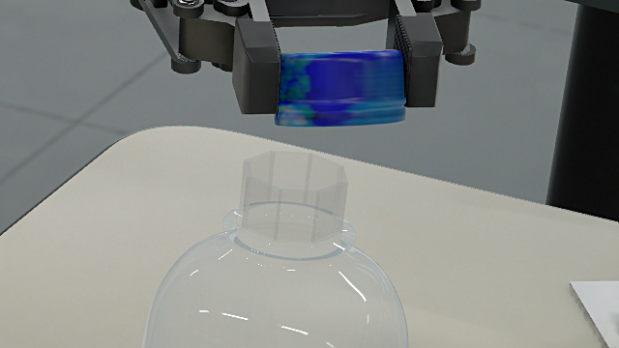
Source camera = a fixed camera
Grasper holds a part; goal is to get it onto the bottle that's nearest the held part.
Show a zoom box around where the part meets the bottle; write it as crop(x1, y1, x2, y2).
crop(180, 0, 480, 300)
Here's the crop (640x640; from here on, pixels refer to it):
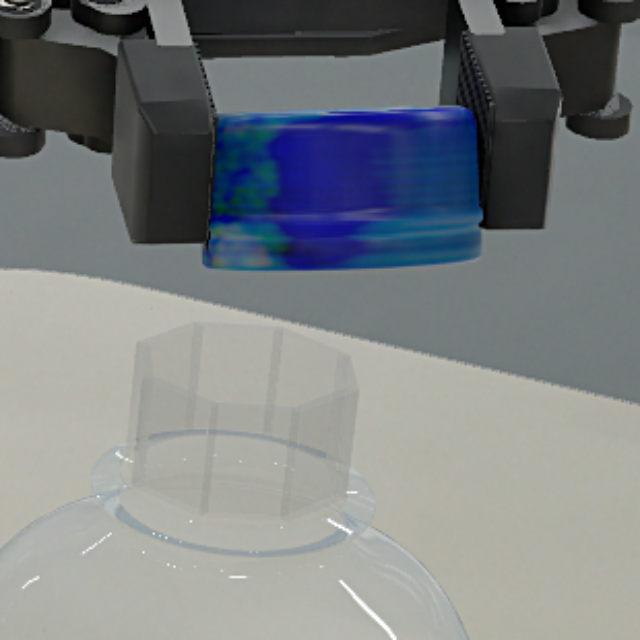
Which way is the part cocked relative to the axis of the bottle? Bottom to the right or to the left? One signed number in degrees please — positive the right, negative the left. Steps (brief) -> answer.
Bottom at x=342, y=263
10 mm back along its center line: x=339, y=174
If it were straight, that would be at x=351, y=180
The difference has a component of 12.8 px to the left
At about 8.98 px/mm, that's 12.8 / 8.98 = 1.4 mm
Its top leans asin(1.4 / 10) = 8° that way, so its bottom points to the right
=> +8
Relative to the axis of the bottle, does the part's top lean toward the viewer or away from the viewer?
away
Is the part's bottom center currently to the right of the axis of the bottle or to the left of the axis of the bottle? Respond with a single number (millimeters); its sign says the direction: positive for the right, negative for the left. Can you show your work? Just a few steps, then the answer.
Bottom at x=342, y=263, bottle at x=246, y=365
Gap along the axis ≈ 12.3 mm
Pushed straight on, it lands at x=330, y=364
Its miss has a component of 83.2 px to the right
Scale that way ≈ 8.89 px/mm
Offset = 83.2 / 8.89 = 9.4 mm
=> +9.4
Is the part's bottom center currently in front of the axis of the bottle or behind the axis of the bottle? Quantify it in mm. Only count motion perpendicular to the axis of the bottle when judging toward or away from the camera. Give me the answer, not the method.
3.1 mm behind
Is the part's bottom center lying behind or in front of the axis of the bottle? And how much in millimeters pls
3.1 mm behind
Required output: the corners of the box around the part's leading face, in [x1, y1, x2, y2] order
[202, 255, 482, 271]
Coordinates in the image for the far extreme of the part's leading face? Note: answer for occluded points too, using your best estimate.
x=348, y=256
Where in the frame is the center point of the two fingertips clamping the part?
x=351, y=182
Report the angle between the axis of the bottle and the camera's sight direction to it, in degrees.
67
